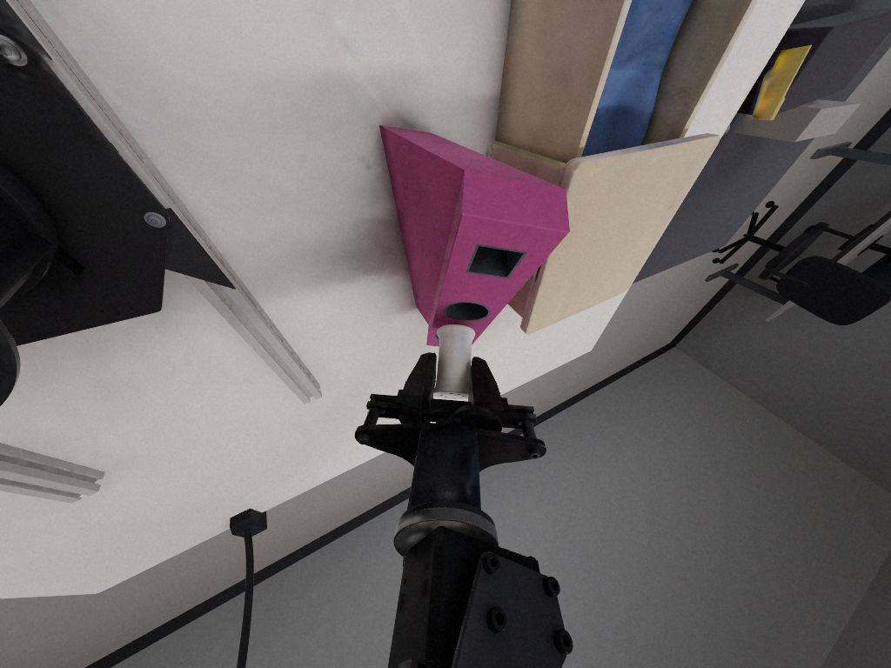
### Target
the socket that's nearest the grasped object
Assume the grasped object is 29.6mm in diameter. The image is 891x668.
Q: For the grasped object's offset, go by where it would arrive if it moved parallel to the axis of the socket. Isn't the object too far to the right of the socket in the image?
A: No
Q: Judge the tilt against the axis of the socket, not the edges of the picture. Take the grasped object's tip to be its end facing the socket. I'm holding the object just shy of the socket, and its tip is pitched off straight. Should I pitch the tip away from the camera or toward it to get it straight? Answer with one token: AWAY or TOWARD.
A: TOWARD
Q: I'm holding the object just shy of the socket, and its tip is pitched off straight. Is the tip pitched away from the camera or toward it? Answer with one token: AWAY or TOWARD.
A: AWAY
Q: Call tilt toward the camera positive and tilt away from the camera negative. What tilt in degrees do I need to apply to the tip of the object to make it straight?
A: +3°
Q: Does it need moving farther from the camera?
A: No.
